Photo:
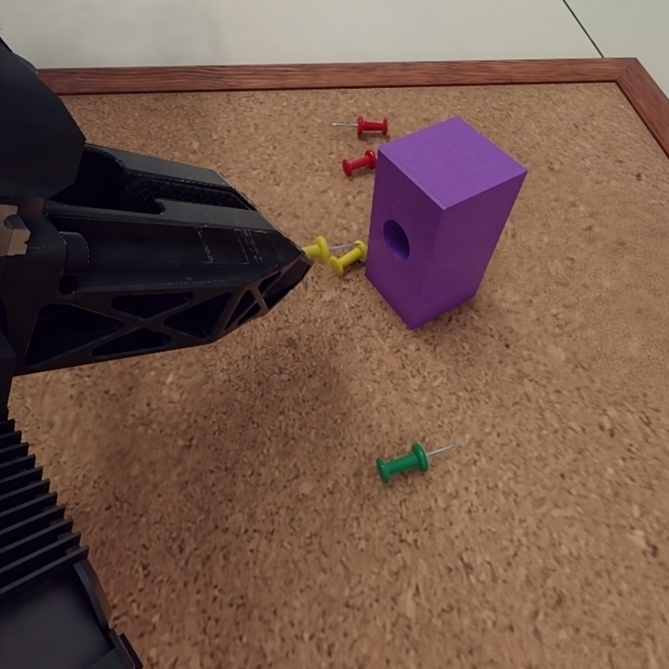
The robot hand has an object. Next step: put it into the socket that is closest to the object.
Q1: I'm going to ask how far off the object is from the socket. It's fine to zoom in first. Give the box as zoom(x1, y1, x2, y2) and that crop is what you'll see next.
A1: zoom(280, 150, 450, 320)
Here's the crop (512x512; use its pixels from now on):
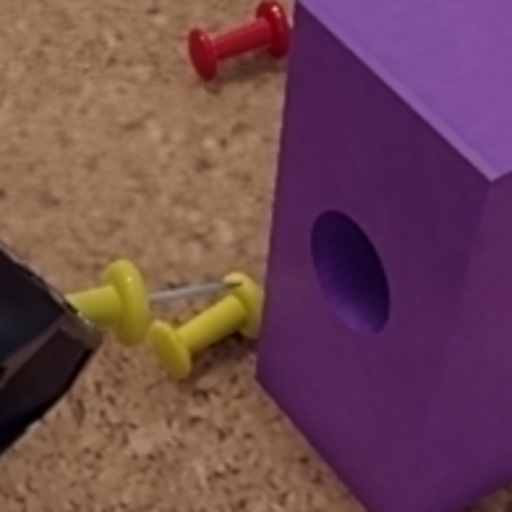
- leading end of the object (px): [244, 282]
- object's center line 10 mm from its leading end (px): [147, 300]
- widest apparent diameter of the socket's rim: 133 px
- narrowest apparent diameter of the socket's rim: 65 px
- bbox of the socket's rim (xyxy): [310, 210, 390, 335]
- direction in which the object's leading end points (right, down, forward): [0.92, -0.23, 0.32]

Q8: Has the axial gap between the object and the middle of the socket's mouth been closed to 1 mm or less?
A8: no
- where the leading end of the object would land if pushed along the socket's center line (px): [318, 248]

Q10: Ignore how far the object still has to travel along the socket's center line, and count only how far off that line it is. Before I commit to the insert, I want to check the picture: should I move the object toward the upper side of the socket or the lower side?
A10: Move it toward the lower side in the picture.

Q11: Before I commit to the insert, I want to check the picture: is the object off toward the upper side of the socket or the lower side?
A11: It's off toward the upper side in the picture.

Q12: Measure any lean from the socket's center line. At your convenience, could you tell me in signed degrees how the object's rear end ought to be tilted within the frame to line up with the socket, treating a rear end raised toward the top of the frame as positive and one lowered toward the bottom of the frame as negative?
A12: -13°

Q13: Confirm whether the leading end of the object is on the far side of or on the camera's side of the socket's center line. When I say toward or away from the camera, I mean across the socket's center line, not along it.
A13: far side
